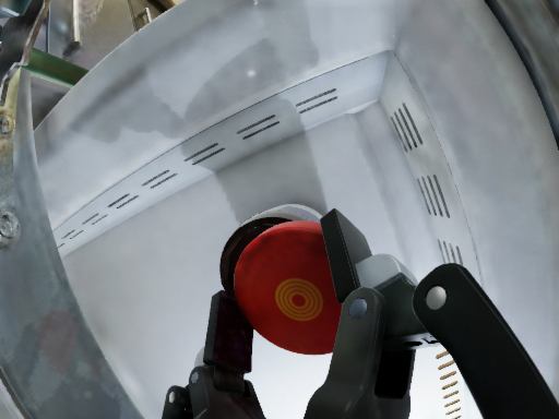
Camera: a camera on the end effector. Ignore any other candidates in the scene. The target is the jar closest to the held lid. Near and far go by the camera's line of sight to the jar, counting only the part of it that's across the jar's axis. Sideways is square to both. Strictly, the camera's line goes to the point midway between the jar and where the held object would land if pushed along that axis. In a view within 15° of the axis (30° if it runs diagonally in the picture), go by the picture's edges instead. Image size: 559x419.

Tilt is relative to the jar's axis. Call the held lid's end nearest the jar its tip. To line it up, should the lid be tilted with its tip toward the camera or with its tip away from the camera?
Tilt it 12.1° with its tip away from the camera.
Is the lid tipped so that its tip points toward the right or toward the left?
Its tip points toward the right.
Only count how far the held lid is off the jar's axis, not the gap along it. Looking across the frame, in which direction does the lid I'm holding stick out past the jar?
To the right.
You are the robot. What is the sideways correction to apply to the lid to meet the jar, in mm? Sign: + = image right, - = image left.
-17 mm
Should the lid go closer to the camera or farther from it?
Farther
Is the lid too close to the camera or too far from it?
Too close
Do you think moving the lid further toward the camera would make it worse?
Yes
